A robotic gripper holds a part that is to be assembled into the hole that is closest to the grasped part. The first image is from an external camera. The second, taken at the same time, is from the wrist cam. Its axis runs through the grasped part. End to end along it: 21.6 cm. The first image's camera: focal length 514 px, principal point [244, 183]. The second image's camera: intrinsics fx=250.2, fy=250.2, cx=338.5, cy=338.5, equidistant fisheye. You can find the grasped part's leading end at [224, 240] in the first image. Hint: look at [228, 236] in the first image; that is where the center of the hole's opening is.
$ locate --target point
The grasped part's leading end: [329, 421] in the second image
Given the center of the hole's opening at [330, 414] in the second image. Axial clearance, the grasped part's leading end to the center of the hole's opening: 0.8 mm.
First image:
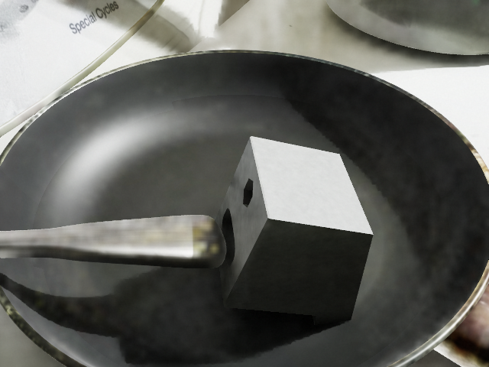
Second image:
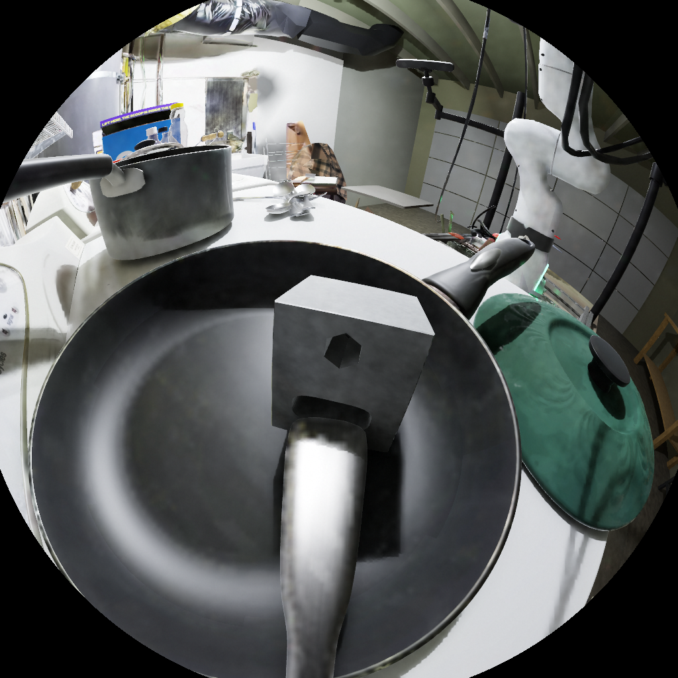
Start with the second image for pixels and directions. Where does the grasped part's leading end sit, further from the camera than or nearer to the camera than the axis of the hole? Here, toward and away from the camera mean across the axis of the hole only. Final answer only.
further
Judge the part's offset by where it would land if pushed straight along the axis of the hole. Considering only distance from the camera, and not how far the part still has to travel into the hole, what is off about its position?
It is too far from the camera
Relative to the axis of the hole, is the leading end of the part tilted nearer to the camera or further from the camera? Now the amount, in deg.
3° nearer
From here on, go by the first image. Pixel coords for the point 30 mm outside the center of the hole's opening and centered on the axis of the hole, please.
[147, 225]
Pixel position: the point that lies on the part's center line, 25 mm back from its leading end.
[157, 242]
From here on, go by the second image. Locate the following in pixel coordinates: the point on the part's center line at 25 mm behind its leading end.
[323, 493]
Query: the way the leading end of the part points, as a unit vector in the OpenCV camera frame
[0.03, -0.50, 0.87]
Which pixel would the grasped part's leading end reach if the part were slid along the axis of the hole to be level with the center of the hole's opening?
[329, 419]
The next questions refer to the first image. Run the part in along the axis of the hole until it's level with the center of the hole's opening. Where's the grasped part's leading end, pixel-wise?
[226, 240]
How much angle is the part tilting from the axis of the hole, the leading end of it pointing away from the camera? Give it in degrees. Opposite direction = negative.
+3
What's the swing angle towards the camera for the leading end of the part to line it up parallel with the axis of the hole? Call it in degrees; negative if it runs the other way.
+3
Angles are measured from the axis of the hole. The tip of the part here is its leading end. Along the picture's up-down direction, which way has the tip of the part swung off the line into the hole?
Upward
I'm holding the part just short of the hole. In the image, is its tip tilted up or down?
Up
